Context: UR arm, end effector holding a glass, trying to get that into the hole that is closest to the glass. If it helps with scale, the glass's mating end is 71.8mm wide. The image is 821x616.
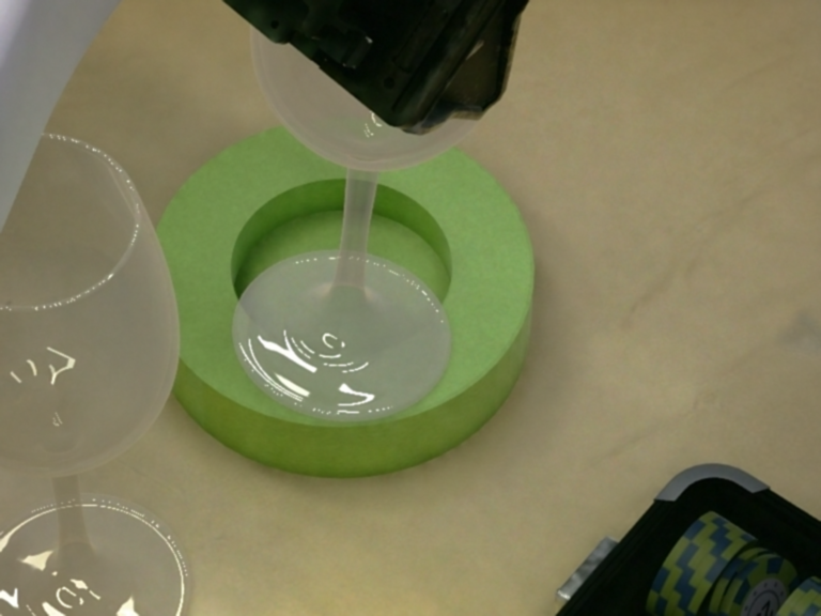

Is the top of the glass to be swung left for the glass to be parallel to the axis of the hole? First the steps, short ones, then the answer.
Bottom at (341, 338)
50 mm back along its center line: (354, 236)
If it were straight, that would be at (340, 246)
The difference has a component of 14.0 px right
At about 3.17 px/mm, that's 14.0 / 3.17 = 4.4 mm
Its top leans asin(4.4 / 50) = 5° that way, so its bottom points left
Final answer: Yes
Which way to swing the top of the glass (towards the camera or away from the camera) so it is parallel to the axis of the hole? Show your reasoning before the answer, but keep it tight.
Bottom at (341, 338)
50 mm back along its center line: (354, 236)
If it were straight, that would be at (340, 246)
The difference has a component of 10.5 px away from the camera
At about 2.52 px/mm, that's 10.5 / 2.52 = 4.2 mm
Its top leans asin(4.2 / 50) = 5° that way, so its bottom points towards the camera
Final answer: Towards
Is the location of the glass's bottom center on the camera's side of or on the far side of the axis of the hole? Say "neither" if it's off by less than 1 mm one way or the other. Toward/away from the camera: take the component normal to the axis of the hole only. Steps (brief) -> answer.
Bottom at (341, 338), hole at (341, 265)
Gap along the axis ≈ 5.2 mm
Pushed straight in, it lands at (341, 347)
Its miss has a component of 81.5 px towards the camera
Scale that way ≈ 2.44 px/mm
Offset = 81.5 / 2.44 = 33.4 mm
Final answer: Camera's side
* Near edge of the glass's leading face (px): (343, 423)
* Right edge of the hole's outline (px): (452, 264)
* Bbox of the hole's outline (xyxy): [230, 178, 452, 356]
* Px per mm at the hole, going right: 3.0
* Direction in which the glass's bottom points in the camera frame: [-0.10, 0.65, 0.75]
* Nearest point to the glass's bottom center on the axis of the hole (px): (341, 256)
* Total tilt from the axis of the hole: 7 deg
